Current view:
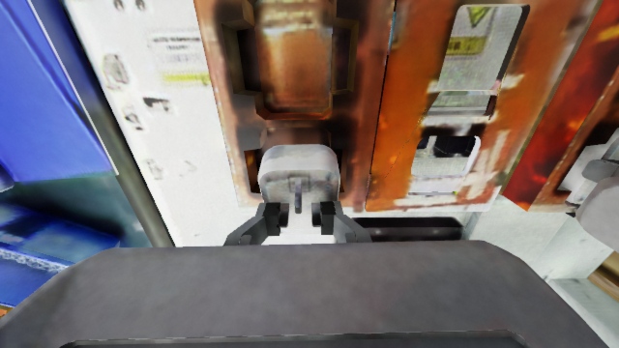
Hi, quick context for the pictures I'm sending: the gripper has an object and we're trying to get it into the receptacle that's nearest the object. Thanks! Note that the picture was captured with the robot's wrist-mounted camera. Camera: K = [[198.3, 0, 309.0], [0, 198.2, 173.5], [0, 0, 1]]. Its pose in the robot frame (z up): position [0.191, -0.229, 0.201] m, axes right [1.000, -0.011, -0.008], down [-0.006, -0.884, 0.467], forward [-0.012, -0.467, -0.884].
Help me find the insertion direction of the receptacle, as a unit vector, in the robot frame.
[0.00, 0.00, -1.00]

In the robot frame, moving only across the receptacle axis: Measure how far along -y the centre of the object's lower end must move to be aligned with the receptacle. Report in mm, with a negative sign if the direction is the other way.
0.5

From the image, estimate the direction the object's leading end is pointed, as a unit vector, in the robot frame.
[-0.02, 0.26, -0.97]

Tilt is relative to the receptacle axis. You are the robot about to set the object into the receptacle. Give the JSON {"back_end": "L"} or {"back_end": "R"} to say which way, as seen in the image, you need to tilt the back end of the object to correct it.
{"back_end": "L"}

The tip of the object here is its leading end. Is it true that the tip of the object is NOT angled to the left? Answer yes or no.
no

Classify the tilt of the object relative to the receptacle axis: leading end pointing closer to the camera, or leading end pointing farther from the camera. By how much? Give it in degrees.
Closer, 14.8°

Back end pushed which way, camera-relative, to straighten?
Toward the camera.

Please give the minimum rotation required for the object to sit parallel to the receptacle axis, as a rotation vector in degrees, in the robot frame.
[-15, -1, 0]

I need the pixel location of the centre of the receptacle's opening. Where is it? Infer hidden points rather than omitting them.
[296, 172]

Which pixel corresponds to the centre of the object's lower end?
[301, 180]

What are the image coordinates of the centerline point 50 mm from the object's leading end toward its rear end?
[300, 232]

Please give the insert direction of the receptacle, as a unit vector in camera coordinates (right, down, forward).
[0.01, -0.47, 0.88]

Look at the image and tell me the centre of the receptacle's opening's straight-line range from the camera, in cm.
18.5 cm

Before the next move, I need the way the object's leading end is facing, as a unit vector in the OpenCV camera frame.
[-0.02, -0.68, 0.73]

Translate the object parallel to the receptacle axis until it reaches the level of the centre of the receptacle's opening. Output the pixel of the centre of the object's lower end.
[302, 172]

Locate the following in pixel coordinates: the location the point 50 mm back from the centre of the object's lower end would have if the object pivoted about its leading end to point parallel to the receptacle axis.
[297, 219]
